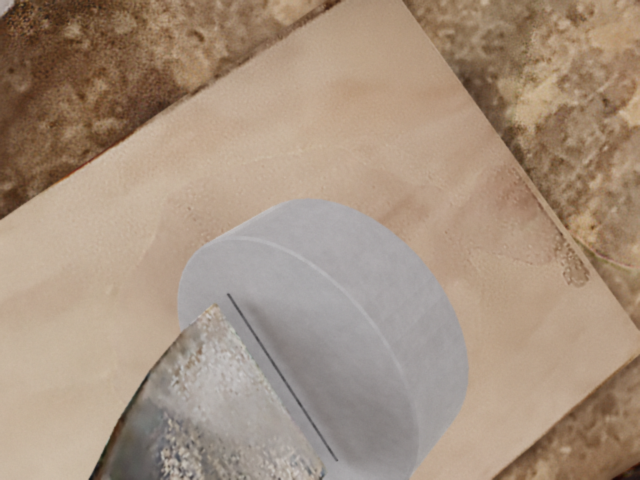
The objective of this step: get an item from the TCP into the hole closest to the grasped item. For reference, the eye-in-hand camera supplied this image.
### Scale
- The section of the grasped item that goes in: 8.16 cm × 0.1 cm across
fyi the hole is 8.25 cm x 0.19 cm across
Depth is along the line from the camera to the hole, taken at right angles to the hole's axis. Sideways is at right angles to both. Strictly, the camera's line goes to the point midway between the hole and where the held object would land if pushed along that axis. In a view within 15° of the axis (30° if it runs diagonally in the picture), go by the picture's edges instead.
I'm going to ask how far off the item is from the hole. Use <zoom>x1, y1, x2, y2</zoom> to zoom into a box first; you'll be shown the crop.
<zoom>100, 200, 380, 480</zoom>
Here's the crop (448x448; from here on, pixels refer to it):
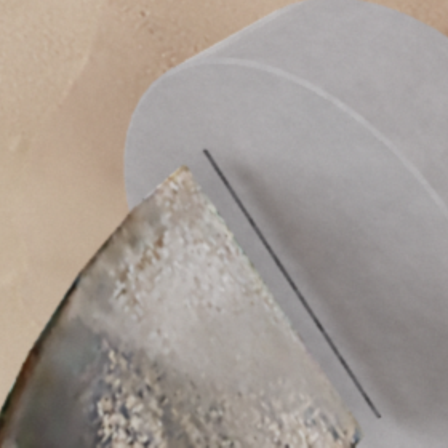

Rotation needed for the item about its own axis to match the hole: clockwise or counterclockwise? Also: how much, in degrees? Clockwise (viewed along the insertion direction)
0 degrees

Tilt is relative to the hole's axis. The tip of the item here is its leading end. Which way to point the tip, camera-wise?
Toward the camera.

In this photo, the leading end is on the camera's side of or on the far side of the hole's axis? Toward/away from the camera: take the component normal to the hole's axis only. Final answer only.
Camera's side

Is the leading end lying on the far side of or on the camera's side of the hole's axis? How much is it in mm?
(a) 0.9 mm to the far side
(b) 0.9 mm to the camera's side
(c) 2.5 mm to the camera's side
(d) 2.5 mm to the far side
c

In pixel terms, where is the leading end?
[274, 300]

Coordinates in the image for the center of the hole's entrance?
[292, 284]

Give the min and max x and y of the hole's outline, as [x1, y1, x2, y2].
[203, 150, 379, 417]

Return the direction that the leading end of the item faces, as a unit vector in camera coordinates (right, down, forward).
[0.42, -0.30, 0.85]

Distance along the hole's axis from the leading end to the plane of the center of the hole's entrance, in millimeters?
8.6 mm

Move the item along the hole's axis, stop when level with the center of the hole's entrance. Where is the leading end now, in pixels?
[296, 281]
